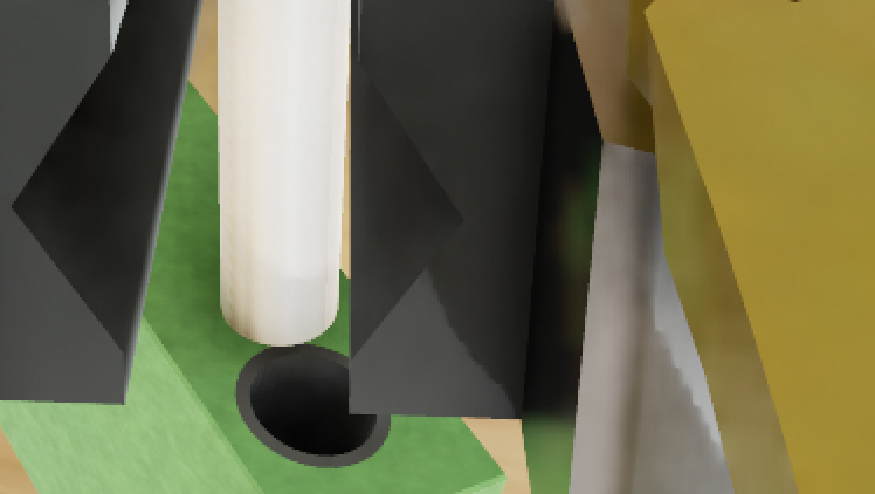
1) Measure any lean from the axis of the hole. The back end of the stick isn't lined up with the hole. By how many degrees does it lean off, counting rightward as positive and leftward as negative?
-12°
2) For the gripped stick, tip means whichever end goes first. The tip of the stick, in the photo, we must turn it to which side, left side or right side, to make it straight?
left
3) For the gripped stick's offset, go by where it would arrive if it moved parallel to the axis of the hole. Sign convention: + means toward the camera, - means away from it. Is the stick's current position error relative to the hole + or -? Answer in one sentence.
The error is -.
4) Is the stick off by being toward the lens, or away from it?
Away from the lens, 8.4 mm.
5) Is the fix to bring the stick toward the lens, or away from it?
Toward the lens, 8.4 mm.
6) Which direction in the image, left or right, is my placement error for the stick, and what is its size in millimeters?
Left, 5.7 mm
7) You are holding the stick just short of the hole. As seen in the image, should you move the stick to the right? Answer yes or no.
Yes
